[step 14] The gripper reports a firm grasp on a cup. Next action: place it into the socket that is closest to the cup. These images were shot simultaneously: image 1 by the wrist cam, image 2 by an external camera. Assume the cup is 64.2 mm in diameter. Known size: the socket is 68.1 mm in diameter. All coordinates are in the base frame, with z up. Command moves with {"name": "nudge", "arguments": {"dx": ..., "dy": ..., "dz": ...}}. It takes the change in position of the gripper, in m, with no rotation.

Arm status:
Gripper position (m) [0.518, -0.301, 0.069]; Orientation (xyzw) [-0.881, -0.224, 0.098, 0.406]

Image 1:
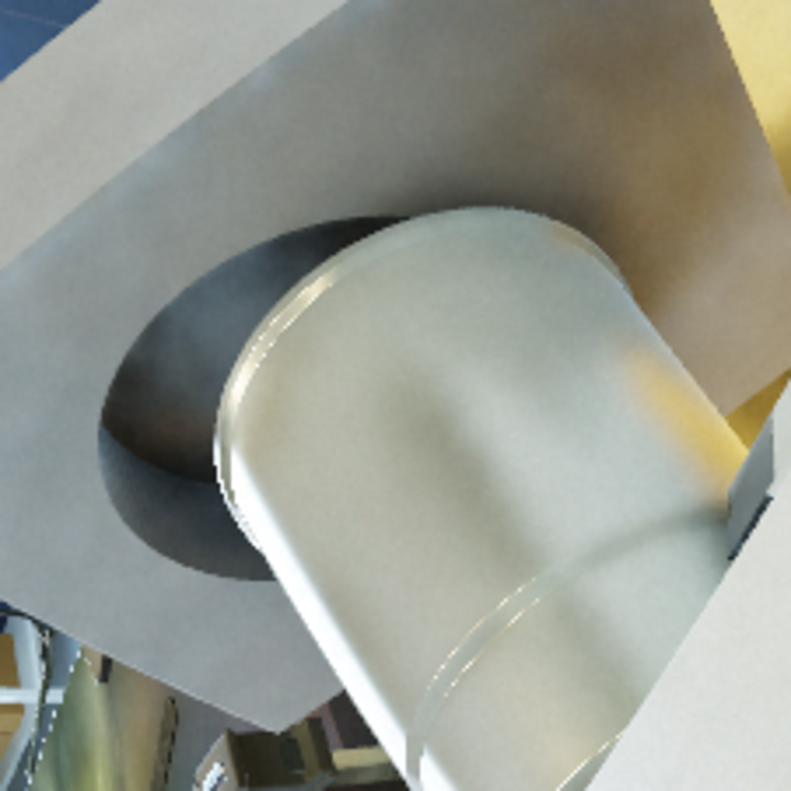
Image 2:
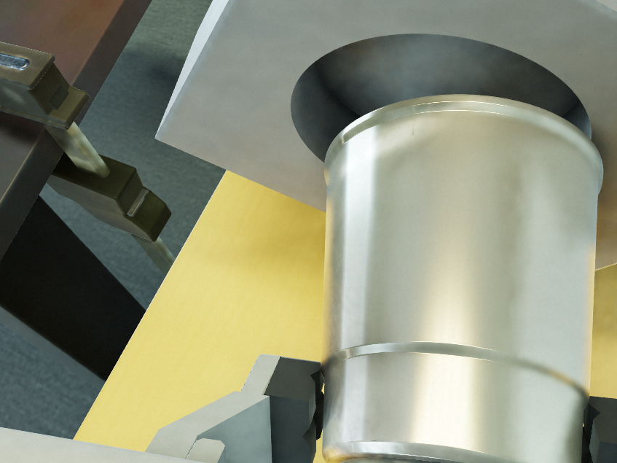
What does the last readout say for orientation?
[-0.881, -0.224, 0.098, 0.406]
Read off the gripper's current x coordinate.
0.518 m
